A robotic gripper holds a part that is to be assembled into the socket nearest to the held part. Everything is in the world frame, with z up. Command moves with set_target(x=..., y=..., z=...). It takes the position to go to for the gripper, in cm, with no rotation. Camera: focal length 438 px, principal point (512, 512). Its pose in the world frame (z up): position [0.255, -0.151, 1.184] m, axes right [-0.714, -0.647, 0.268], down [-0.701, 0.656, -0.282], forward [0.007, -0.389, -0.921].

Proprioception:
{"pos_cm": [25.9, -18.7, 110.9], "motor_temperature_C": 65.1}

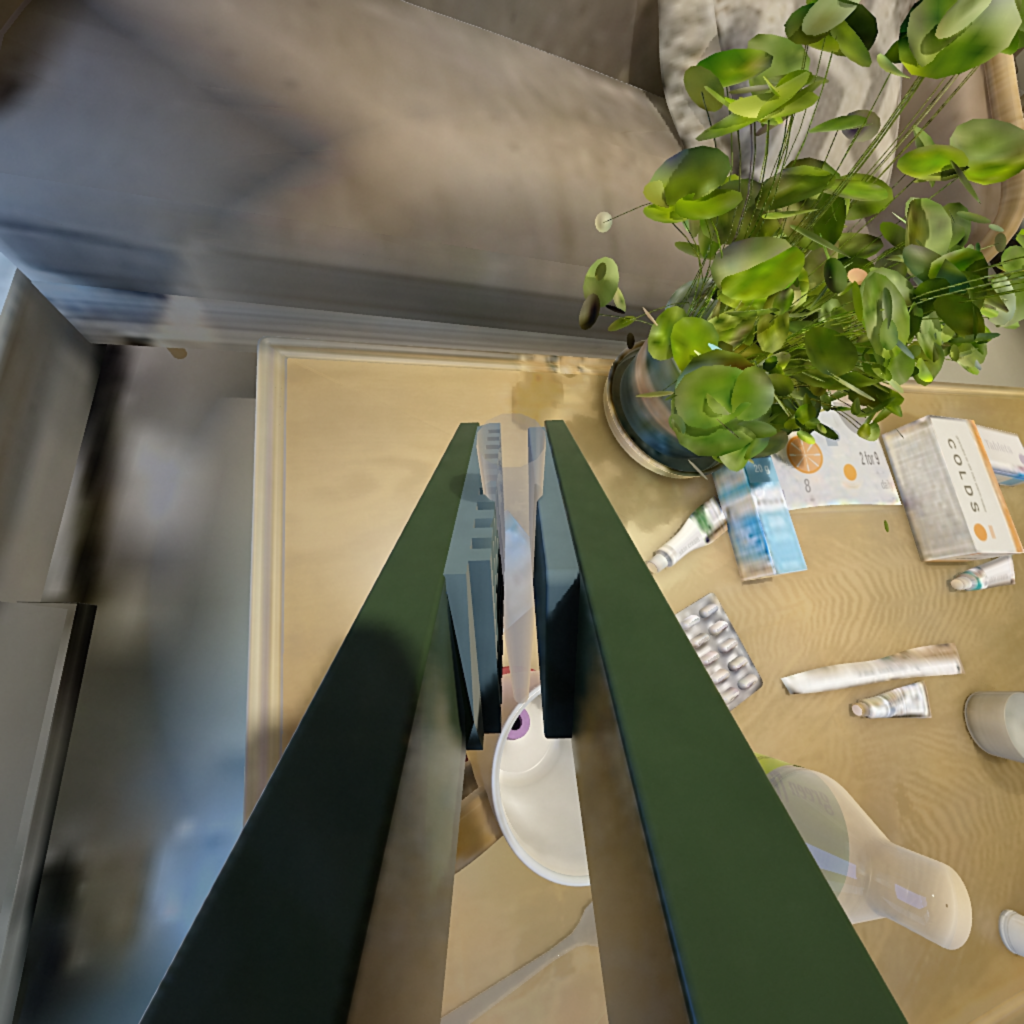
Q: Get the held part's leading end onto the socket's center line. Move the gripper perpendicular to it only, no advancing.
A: set_target(x=25.4, y=-18.2, z=111.1)

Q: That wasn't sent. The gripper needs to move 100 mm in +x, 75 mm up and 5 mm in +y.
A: set_target(x=35.9, y=-18.2, z=118.4)
